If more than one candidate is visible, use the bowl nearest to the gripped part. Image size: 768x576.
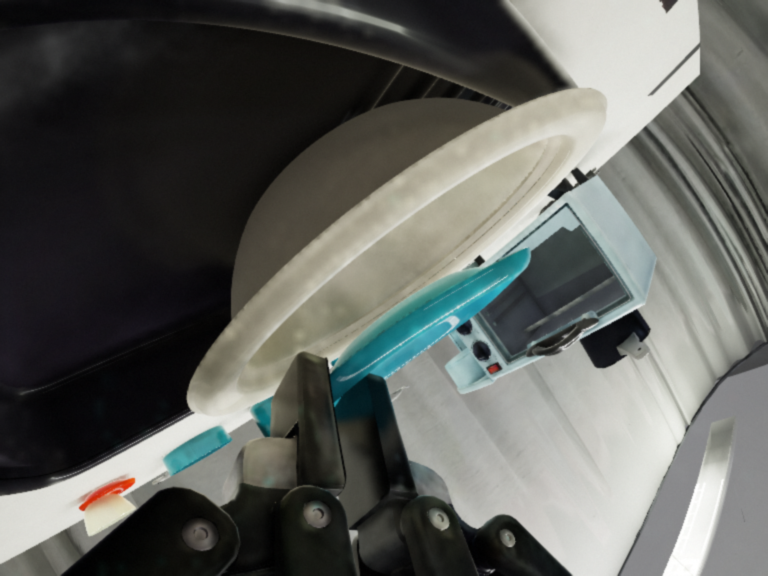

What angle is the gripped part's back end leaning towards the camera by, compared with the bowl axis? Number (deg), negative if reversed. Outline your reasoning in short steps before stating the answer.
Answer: If it were straight, the gripped part would be seen about 87° from end-on
It's seen about 81° from end-on
Its back end leans 87 - 81 = 6° nearer to the camera, so its leading end points further from the camera
Final answer: +6
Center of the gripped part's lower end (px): (400, 320)
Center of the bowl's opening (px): (420, 281)
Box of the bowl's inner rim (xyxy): [232, 127, 587, 402]
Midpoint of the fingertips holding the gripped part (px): (327, 386)
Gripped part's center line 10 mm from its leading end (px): (416, 342)
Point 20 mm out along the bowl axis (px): (455, 329)
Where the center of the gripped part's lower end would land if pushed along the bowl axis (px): (391, 306)
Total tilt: 6 degrees
